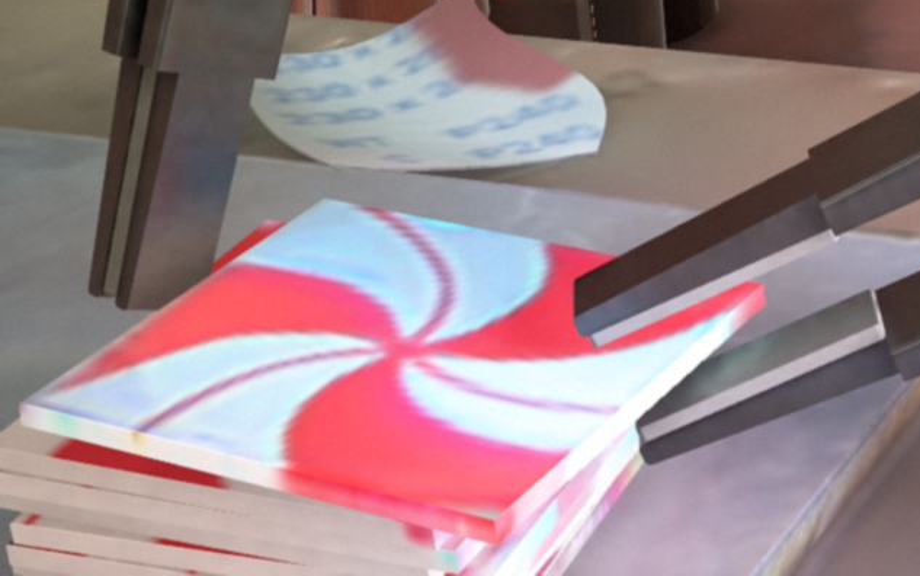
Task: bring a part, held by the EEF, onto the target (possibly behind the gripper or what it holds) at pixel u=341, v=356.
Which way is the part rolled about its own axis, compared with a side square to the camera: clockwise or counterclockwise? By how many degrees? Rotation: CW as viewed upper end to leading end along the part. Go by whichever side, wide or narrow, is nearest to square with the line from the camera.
Clockwise, 34°
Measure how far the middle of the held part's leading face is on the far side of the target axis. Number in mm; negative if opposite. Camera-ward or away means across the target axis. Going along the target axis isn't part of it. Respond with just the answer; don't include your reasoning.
-25.7
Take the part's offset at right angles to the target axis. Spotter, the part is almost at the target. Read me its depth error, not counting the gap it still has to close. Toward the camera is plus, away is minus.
+25.7 mm
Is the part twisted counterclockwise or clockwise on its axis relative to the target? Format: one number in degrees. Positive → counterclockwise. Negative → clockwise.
-1
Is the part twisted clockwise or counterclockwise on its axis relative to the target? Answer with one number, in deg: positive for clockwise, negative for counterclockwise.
1
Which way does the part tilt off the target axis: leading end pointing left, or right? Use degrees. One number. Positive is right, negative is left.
-4
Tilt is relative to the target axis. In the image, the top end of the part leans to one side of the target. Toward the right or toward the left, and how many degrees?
Toward the right, 4°
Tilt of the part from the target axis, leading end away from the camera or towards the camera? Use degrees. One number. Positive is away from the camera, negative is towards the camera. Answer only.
-1
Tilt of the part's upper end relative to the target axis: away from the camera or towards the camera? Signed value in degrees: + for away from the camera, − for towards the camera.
1
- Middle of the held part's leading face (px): [401, 363]
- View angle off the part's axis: 63°
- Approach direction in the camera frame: [0.13, 0.89, 0.45]
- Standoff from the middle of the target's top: 9.9 mm
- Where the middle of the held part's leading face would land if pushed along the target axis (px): [409, 410]
